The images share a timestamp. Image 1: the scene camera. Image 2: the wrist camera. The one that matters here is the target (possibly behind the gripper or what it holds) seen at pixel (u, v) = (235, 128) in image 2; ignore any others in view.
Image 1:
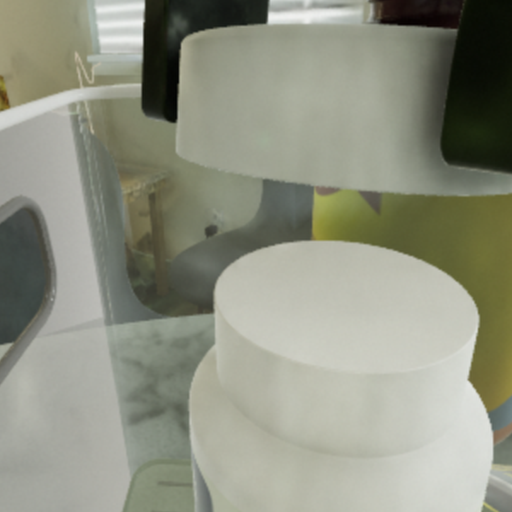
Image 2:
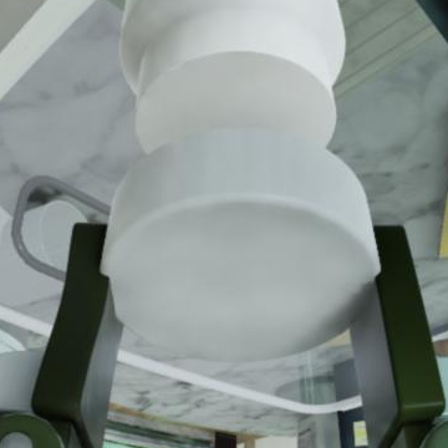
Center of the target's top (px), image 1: (337, 290)
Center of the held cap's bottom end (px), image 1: (337, 162)
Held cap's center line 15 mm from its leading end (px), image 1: (352, 53)
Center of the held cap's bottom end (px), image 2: (239, 226)
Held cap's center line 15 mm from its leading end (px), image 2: (240, 293)
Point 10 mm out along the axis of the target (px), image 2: (236, 166)
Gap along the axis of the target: 22 mm
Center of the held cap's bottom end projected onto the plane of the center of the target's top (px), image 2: (235, 135)
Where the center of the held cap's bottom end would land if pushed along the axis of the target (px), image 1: (329, 295)
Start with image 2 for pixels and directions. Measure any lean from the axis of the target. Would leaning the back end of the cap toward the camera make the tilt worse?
Yes
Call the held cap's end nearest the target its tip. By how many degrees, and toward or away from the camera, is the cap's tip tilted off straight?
9 degrees, away from the camera.
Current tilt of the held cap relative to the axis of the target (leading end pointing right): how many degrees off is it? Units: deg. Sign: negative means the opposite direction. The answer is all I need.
1
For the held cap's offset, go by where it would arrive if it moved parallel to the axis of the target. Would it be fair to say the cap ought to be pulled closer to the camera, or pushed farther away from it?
pulled
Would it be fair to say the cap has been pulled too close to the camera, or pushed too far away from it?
pushed
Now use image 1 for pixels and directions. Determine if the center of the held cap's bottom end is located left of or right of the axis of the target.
Left
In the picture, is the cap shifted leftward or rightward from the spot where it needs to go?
It's shifted leftward.
